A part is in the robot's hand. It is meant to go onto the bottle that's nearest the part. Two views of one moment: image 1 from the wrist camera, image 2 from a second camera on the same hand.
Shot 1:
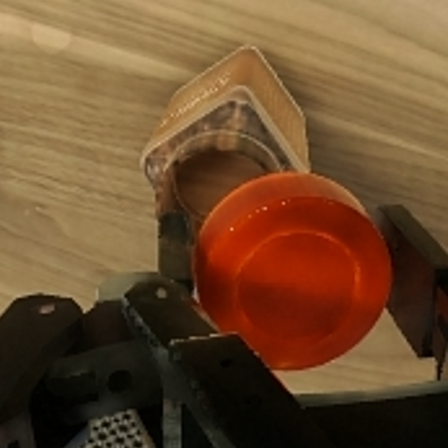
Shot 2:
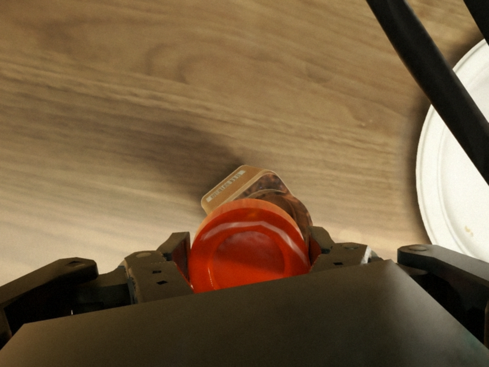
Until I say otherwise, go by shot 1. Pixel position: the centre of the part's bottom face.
(285, 260)

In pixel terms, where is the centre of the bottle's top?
(219, 207)

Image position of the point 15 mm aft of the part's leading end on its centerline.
(297, 288)

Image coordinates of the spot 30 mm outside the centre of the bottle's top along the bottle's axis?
(208, 256)

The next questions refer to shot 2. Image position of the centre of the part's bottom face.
(248, 253)

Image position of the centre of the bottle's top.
(275, 230)

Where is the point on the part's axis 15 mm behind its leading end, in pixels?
(248, 266)

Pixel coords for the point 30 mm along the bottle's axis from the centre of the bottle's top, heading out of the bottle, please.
(292, 244)

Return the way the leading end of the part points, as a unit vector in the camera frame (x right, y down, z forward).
[0.00, -0.15, 0.99]

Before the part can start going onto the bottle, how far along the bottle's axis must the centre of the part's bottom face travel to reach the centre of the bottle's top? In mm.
32.8 mm

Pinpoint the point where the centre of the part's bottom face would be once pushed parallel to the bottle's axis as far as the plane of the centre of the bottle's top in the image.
(235, 237)

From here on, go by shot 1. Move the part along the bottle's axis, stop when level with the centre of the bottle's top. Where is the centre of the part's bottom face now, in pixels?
(285, 205)

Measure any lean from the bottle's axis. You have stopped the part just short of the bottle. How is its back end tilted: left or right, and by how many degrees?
Right, 9°

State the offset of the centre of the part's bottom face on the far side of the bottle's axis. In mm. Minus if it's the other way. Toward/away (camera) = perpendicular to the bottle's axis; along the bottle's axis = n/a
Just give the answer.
-2.5

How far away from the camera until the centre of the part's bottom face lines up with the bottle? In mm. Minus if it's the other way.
2.5

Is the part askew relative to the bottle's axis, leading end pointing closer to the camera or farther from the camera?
Farther

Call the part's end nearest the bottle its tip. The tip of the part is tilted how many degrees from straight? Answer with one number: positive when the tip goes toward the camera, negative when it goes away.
-4°
